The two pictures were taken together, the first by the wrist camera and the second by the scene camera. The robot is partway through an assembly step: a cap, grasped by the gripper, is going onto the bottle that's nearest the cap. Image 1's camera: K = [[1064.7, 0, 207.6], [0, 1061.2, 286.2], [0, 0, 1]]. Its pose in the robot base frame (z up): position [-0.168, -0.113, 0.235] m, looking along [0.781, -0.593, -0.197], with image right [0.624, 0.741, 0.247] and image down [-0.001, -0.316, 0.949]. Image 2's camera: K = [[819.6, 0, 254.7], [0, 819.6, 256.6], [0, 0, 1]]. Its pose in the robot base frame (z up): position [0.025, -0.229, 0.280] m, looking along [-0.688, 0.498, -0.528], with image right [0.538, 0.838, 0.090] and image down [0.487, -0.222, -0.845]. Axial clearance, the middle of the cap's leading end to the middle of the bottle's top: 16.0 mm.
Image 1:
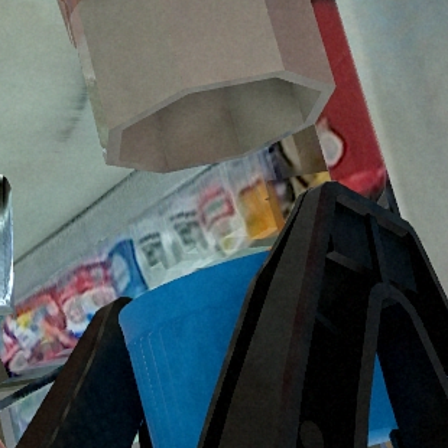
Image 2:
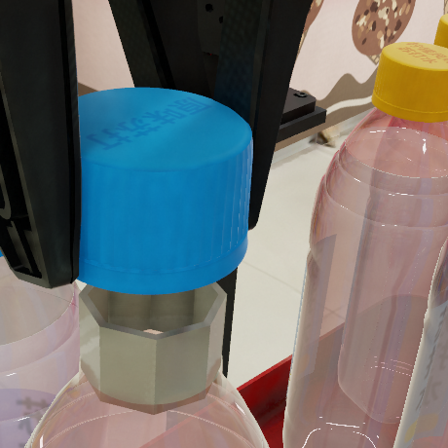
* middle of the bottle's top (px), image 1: (217, 126)
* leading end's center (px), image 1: (258, 284)
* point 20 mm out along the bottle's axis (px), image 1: (267, 307)
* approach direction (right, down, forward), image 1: [-0.25, -0.95, 0.20]
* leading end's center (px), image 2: (147, 237)
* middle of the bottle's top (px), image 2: (153, 294)
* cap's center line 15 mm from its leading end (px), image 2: (149, 150)
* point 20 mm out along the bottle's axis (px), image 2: (156, 192)
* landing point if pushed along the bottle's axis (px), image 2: (145, 320)
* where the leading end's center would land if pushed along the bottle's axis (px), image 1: (221, 149)
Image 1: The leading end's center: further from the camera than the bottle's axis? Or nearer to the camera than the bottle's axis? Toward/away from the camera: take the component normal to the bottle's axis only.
further
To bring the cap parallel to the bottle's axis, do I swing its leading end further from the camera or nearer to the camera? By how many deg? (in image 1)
0°
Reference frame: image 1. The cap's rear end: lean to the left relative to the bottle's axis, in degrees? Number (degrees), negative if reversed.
0
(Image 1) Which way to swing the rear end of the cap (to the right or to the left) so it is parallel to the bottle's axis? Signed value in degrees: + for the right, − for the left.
0
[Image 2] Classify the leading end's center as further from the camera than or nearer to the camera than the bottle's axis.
nearer
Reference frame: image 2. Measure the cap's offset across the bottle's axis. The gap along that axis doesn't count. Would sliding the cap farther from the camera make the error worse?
No
